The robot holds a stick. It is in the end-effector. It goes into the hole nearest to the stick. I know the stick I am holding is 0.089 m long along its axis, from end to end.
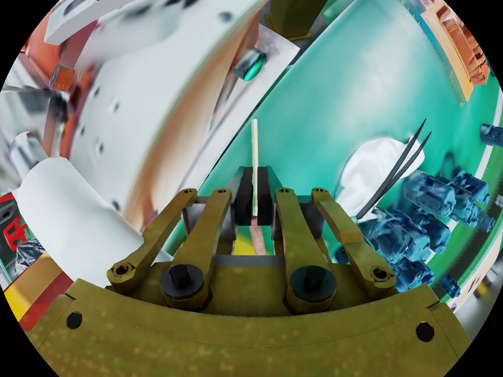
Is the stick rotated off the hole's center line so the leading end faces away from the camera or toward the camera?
toward
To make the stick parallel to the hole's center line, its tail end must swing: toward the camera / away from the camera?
toward
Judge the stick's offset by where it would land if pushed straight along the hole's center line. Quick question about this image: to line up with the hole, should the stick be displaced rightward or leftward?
It should be displaced leftward.
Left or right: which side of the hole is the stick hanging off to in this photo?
right
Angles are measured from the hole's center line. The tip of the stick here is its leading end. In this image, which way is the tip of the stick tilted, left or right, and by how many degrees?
Left, 9 degrees
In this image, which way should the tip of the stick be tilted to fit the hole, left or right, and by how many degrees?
Right, 9 degrees
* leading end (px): [255, 215]
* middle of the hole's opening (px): [253, 216]
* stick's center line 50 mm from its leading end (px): [255, 162]
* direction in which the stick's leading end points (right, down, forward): [0.02, 0.98, 0.21]
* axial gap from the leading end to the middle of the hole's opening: 3 mm
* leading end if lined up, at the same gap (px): [252, 214]
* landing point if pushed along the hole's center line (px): [256, 217]
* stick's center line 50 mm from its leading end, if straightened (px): [246, 163]
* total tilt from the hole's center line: 11°
